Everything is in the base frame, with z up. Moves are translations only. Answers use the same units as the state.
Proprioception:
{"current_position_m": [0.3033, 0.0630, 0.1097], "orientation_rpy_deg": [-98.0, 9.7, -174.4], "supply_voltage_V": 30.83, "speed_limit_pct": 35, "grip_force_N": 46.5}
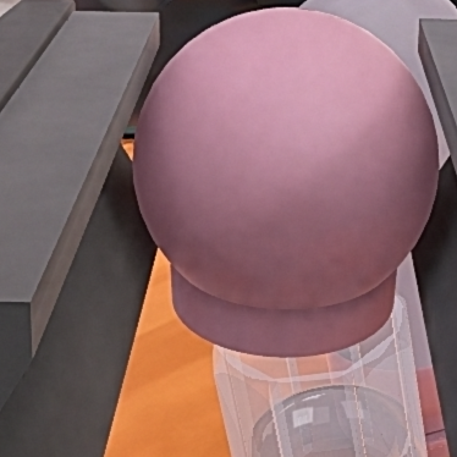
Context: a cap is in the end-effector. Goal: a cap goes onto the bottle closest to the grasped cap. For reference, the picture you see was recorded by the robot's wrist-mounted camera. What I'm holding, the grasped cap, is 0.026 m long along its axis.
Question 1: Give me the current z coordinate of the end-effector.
0.1097 m

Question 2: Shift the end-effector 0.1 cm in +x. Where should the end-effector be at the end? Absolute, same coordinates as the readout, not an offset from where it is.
[0.3043, 0.0630, 0.1097]

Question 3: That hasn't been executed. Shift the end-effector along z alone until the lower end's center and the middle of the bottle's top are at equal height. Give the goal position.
[0.3033, 0.0630, 0.1049]
